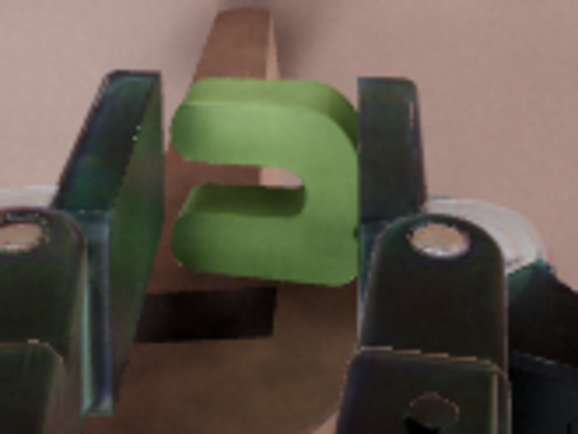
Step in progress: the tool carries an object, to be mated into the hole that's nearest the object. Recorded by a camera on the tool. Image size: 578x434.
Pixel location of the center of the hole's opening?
[177, 316]

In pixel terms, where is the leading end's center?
[276, 266]

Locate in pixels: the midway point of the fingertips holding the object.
[268, 155]

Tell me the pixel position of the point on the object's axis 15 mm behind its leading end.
[270, 153]

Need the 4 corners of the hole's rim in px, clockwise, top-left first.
[88, 296], [277, 286], [272, 337], [72, 347]

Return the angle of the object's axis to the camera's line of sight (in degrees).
61

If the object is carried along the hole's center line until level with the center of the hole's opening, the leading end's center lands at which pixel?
[280, 304]

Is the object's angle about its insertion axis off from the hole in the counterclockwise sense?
No.

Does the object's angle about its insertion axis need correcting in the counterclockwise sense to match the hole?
Yes.

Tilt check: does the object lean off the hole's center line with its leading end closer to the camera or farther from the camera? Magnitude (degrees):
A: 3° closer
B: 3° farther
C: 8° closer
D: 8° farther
C

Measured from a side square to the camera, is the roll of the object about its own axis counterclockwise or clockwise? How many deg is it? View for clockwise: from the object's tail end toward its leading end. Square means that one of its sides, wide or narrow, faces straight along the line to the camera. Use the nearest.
11° clockwise

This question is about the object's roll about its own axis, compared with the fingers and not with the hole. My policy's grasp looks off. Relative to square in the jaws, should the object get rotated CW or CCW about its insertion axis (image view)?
CCW

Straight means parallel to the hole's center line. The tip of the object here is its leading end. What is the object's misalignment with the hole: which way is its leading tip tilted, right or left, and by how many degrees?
Left, 5 degrees
